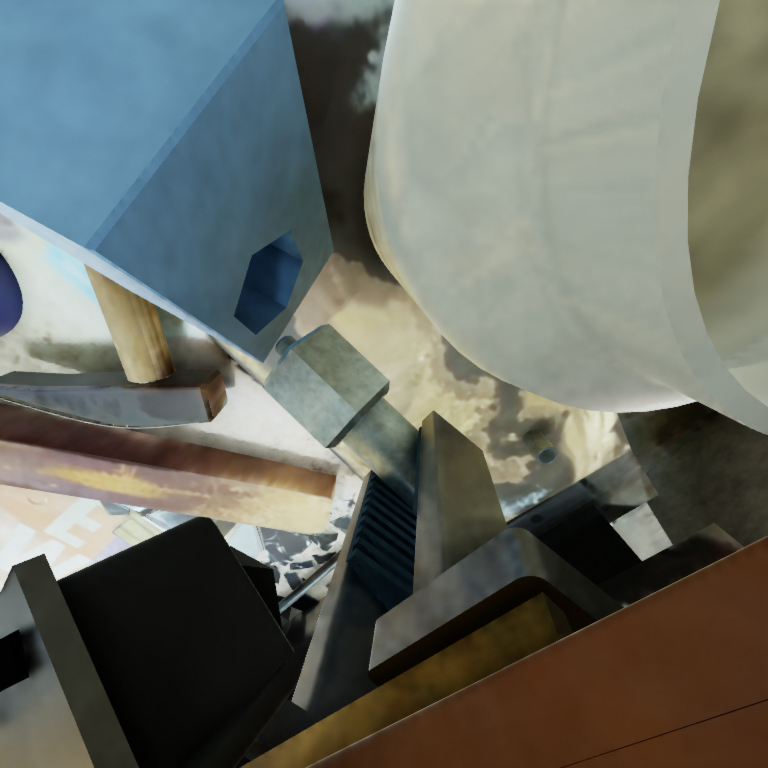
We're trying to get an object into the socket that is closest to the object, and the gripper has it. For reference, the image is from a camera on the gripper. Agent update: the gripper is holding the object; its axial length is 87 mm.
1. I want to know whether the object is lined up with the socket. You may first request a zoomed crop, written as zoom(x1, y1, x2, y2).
zoom(170, 130, 550, 510)
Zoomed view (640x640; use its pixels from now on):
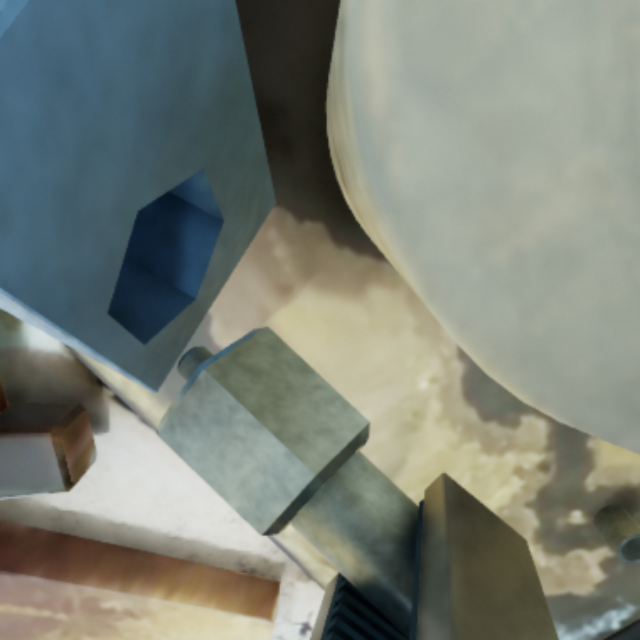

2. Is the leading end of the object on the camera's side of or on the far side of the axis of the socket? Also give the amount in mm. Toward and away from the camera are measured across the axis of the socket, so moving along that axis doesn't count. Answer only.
11 mm to the far side

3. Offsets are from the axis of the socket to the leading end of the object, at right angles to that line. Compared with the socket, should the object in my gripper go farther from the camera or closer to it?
It should go closer to the camera.

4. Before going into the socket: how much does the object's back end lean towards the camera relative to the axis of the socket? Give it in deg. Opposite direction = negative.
1

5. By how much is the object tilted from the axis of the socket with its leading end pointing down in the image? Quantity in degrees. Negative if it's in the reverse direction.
-15

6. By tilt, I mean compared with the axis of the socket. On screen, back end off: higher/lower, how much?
Lower, 15°
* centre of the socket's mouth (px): [172, 262]
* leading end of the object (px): [188, 357]
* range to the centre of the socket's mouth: 11.6 cm
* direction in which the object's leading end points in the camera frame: [-0.73, -0.68, 0.05]
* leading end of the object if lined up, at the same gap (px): [205, 280]
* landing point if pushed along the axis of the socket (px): [158, 340]
